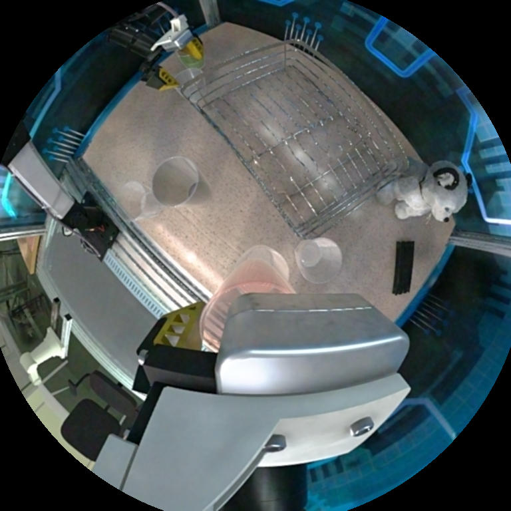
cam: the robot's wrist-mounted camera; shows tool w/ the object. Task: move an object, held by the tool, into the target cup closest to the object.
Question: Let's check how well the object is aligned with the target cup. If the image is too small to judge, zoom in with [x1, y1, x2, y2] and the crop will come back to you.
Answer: [200, 220, 310, 330]
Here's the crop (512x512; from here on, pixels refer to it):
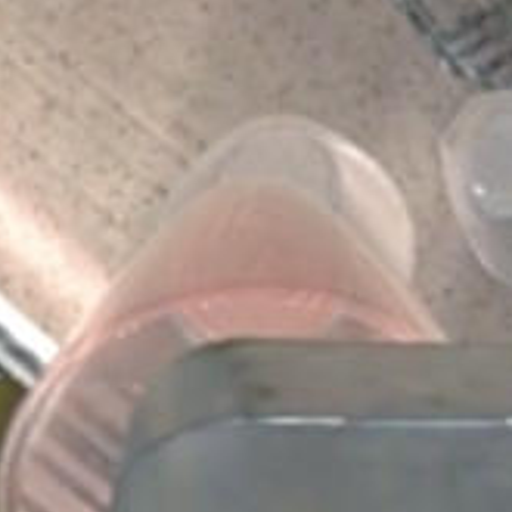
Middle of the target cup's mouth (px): [285, 257]
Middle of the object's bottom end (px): [256, 270]
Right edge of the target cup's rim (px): [409, 255]
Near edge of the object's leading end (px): [255, 176]
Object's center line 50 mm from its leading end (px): [256, 330]
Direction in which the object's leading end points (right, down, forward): [0.00, -0.18, 0.98]
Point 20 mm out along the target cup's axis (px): [286, 276]

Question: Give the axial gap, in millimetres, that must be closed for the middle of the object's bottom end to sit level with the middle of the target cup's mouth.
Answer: Can't tell exactly from this far: roughly 0 to 25 mm. A closer look would settle it.
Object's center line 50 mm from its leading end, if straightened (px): [254, 327]
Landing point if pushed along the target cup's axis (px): [257, 262]
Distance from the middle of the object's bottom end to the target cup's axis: 8.9 mm
